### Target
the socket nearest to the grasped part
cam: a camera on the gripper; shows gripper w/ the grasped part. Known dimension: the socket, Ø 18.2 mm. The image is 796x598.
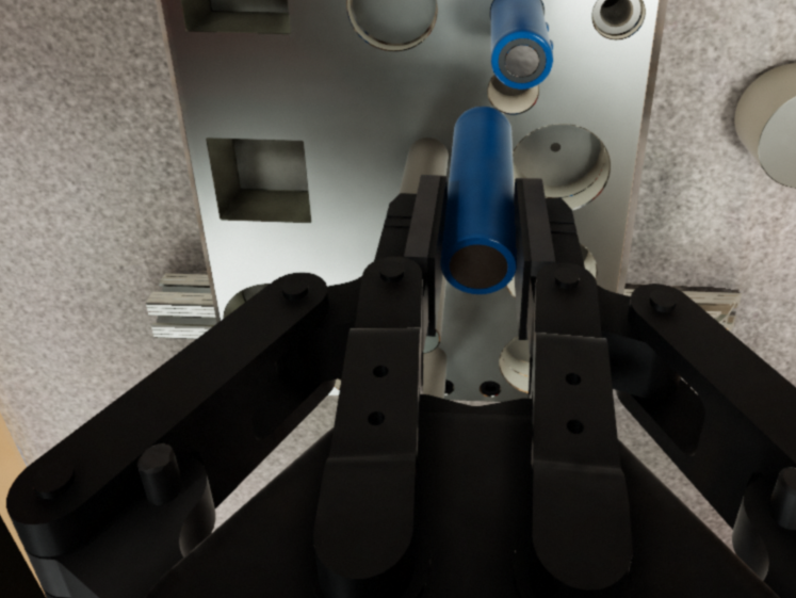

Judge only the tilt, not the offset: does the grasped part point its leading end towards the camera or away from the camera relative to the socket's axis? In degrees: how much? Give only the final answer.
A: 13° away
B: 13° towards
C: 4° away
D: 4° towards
D
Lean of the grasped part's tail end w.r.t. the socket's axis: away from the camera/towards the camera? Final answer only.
away
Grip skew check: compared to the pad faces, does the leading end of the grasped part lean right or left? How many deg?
0°
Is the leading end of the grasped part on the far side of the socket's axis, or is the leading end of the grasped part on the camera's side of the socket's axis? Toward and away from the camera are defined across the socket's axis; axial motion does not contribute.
camera's side
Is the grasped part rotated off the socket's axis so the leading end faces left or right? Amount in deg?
right, 1°
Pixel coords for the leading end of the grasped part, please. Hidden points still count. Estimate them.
(482, 130)
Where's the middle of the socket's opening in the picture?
(513, 91)
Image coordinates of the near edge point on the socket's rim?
(512, 67)
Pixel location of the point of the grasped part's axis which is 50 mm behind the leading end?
(479, 230)
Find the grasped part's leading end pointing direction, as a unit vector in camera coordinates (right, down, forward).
[0.04, -0.51, 0.86]
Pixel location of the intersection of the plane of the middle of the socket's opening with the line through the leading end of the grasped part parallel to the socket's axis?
(483, 81)
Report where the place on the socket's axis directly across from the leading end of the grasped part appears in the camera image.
(517, 141)
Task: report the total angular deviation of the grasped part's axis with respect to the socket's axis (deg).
4°
